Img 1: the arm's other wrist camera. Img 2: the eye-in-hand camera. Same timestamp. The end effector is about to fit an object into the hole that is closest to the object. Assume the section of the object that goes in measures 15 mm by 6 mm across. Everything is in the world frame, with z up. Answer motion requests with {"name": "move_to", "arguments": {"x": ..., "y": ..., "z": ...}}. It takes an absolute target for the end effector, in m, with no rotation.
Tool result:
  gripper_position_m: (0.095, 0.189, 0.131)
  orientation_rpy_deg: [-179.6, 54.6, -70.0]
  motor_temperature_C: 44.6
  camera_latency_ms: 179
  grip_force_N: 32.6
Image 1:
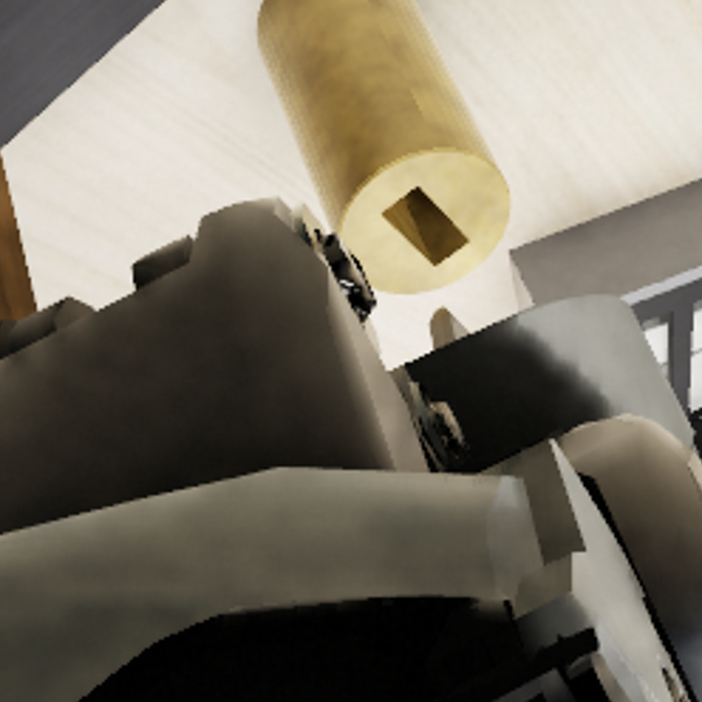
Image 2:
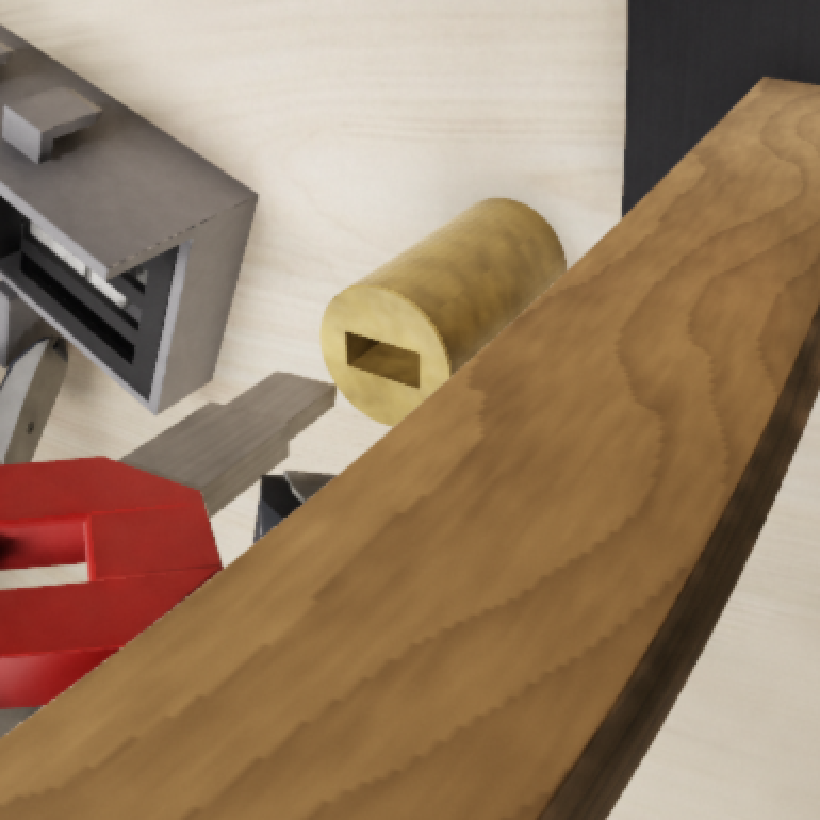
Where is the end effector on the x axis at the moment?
0.095 m

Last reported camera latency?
179 ms
